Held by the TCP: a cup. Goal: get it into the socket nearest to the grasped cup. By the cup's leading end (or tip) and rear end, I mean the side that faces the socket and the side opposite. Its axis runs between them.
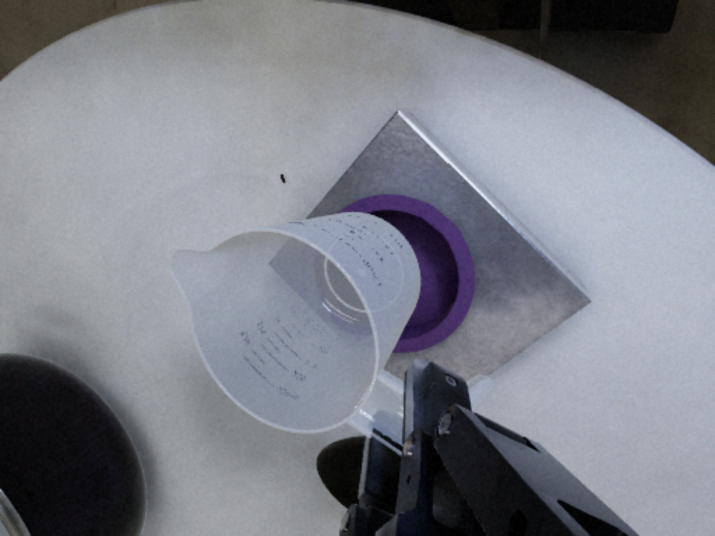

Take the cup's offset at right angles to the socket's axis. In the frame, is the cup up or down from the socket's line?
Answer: It's up from the line in the frame.

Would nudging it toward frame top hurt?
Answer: Yes

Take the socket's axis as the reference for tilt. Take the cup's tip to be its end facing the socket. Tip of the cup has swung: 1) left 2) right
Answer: 2

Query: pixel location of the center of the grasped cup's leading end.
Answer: (363, 272)

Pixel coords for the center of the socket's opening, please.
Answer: (390, 277)

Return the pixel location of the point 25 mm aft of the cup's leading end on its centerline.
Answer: (343, 286)

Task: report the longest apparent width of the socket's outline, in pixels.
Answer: 136

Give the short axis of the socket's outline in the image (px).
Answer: 125

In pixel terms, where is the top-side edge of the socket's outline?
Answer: (391, 209)

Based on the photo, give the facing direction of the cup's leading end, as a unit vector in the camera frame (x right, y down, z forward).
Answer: [0.39, -0.27, 0.88]

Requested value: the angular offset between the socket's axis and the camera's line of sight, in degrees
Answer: 23

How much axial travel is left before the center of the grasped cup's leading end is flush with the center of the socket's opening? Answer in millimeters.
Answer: 5.7 mm

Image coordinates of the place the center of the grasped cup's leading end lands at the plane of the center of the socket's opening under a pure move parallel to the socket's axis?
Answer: (366, 269)
